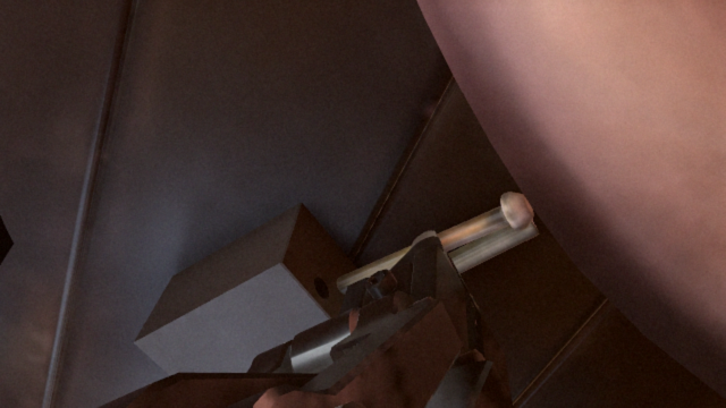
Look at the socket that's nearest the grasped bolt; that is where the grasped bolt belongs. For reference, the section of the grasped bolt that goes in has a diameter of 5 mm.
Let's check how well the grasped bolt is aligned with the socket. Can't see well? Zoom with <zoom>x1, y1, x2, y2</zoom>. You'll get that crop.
<zoom>310, 230, 430, 350</zoom>
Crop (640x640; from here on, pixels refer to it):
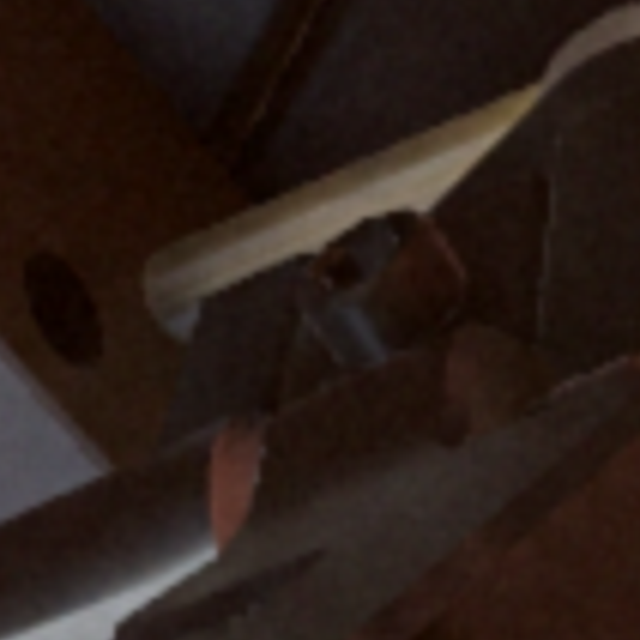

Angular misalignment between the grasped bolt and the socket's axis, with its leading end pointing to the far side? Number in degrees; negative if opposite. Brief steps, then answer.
If it were straight, the grasped bolt would be seen about 65° from end-on
It's seen about 60° from end-on
Its tail end leans 65 - 60 = 5° to the near side, so its leading end points to the far side
=> 5

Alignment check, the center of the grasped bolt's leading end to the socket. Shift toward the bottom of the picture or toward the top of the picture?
Up

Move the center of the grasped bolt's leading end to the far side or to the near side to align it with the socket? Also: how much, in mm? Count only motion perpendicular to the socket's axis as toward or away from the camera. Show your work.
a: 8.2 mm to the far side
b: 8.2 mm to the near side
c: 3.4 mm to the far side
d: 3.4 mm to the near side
Leading end at (168, 299), socket at (63, 309)
Gap along the axis ≈ 1.4 mm
Pushed straight in, it lands at (147, 310)
Its miss has a component of 74.2 px to the far side
Scale that way ≈ 9.02 px/mm
Offset = 74.2 / 9.02 = 8.2 mm
=> b
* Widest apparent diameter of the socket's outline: 131 px
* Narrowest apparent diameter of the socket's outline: 60 px
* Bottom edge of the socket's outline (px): (93, 369)
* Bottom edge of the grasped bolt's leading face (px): (188, 345)
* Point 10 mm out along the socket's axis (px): (232, 223)
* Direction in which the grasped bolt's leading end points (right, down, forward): [-0.81, 0.40, 0.42]
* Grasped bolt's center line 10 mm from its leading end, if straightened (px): (332, 217)
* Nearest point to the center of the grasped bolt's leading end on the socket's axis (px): (86, 297)
